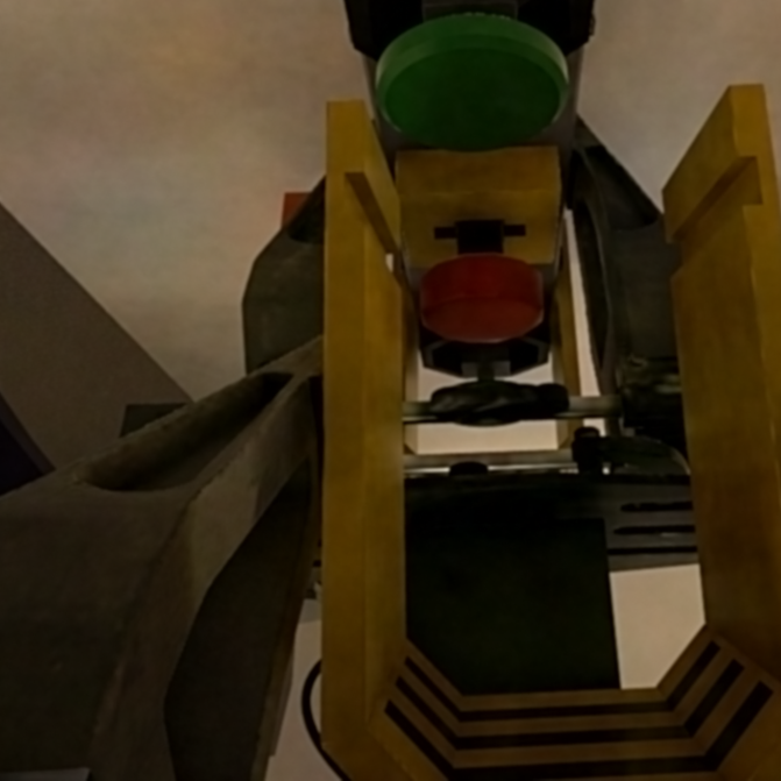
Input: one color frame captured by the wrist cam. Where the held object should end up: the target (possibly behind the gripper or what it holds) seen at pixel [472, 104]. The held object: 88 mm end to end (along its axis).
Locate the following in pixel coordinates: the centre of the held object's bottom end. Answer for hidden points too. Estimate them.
(537, 151)
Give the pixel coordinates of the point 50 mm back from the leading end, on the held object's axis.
(556, 478)
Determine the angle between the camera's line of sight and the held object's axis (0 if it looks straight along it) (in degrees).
71°
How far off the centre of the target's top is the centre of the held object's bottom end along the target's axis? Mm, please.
10.0 mm
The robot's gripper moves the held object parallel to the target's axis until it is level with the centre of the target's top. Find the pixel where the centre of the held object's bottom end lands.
(533, 101)
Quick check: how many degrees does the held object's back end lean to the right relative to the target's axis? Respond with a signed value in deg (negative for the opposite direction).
0
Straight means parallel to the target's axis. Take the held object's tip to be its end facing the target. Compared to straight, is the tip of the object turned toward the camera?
Yes
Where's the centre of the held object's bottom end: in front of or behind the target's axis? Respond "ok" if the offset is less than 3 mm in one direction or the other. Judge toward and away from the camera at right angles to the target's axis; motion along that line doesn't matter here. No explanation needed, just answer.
ok
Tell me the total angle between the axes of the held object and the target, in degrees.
14°
